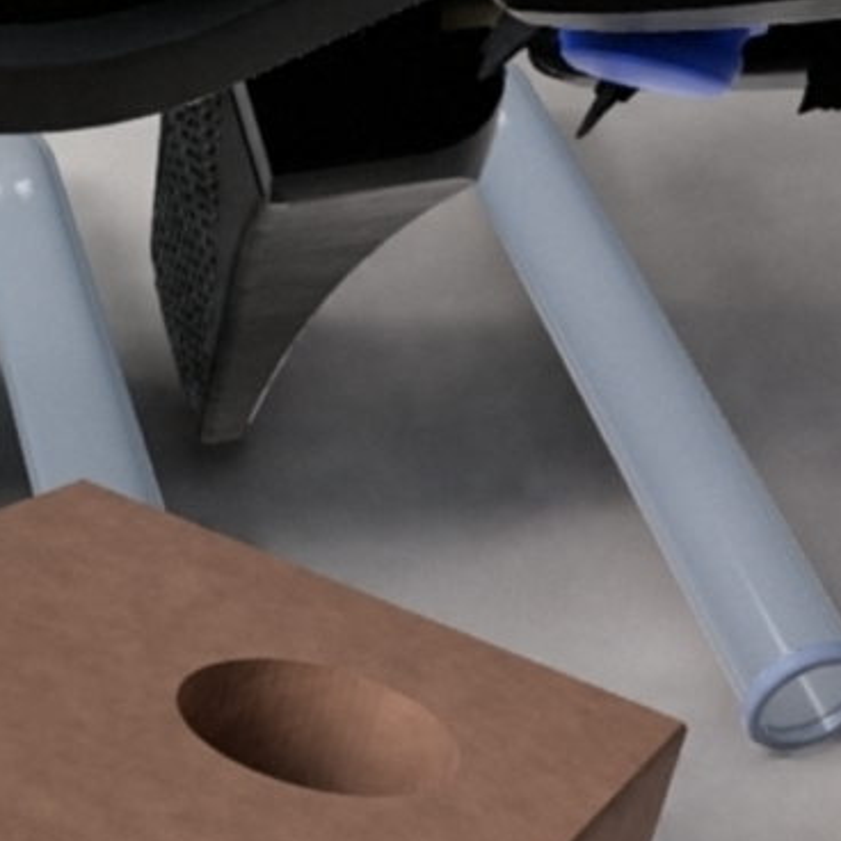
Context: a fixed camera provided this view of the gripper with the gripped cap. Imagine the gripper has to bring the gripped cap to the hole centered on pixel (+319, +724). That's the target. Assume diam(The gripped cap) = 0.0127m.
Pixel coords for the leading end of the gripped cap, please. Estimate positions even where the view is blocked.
[644, 78]
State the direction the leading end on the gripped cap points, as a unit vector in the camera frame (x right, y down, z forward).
[-0.21, 0.97, 0.12]
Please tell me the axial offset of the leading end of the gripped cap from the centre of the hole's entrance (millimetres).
40.5
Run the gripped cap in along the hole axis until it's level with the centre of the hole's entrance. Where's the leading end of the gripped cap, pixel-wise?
[470, 691]
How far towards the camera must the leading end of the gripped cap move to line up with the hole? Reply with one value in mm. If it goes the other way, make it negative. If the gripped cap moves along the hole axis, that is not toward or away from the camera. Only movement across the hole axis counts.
10.9
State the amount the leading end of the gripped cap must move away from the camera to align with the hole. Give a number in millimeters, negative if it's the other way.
-10.9
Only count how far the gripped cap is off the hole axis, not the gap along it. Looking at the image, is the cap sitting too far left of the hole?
No
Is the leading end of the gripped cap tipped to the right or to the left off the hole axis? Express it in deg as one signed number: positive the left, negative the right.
-2.9
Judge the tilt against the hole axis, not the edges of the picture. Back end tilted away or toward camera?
away
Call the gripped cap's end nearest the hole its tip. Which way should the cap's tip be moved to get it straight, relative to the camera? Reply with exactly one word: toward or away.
away
